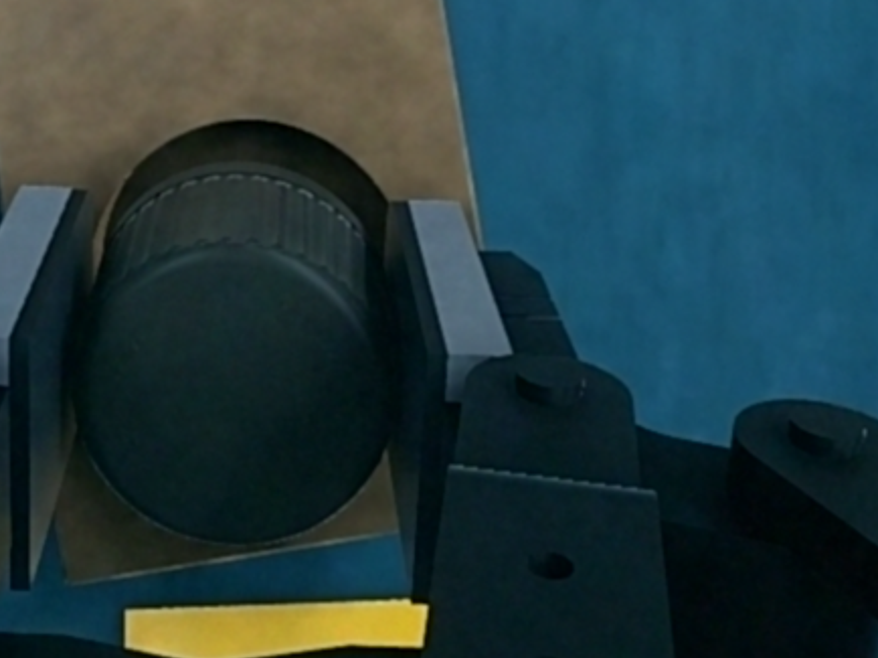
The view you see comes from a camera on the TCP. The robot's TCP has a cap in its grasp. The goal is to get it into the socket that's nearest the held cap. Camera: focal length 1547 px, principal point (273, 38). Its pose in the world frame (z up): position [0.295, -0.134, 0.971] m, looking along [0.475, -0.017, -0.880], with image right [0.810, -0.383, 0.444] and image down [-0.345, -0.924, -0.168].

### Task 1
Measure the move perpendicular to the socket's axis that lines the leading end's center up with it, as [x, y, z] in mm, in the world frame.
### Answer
[0.4, -0.4, 0.2]
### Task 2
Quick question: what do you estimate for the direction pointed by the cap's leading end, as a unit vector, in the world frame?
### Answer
[0.57, 0.22, -0.79]
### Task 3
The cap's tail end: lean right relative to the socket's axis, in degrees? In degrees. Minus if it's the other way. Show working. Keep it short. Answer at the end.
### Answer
Leading end at (242, 306)
10 mm back along its center line: (237, 352)
If it were straight, that would be at (238, 326)
The difference has a component of 1.4 px left
At about 10.68 px/mm, that's 1.4 / 10.68 = 0.1 mm
Its tail end leans asin(0.1 / 10) = 1° that way, so its leading end points right
=> -1
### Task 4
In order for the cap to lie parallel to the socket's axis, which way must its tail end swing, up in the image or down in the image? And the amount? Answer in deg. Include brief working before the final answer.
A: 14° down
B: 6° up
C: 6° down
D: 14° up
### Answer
Leading end at (242, 306)
10 mm back along its center line: (237, 352)
If it were straight, that would be at (238, 326)
The difference has a component of 26.4 px down in the image
At about 10.64 px/mm, that's 26.4 / 10.64 = 2.5 mm
Its tail end leans asin(2.5 / 10) = 14° that way, so its leading end points up in the image
=> D
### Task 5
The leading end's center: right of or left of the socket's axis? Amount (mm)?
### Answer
left, 0.6 mm
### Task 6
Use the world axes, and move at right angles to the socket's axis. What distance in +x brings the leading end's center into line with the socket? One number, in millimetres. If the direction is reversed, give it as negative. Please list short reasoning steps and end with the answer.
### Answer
Move right ≈ 0.6 mm, along [0.81, -0.38, 0.45]
Move down in the image ≈ 0.2 mm, along [-0.33, -0.92, -0.19]
x: 0.6 × 0.81 + 0.2 × -0.33 = 0.4 mm
=> +0.4
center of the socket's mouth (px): (250, 287)
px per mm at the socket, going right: 9.3
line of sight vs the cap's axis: 26°
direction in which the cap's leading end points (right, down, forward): [0.02, -0.27, 0.96]
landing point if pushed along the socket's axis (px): (245, 286)
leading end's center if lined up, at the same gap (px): (247, 307)
